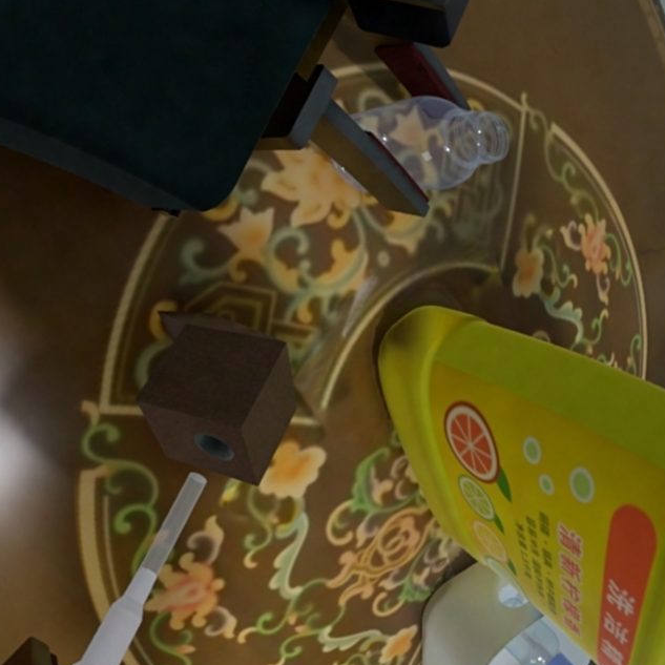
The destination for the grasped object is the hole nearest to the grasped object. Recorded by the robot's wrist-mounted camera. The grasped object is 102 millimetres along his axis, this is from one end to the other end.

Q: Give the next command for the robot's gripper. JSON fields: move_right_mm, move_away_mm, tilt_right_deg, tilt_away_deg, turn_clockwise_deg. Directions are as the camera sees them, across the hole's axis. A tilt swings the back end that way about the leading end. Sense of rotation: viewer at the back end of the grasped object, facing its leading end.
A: {"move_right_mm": -0.4, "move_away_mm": 9.2, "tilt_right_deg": -1, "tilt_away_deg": 2, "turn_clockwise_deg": 0}
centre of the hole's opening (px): [213, 446]
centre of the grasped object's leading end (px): [198, 477]
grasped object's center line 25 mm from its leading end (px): [152, 563]
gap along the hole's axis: 14 mm
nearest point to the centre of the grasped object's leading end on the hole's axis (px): [190, 488]
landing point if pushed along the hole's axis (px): [222, 434]
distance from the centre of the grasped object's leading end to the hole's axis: 9 mm
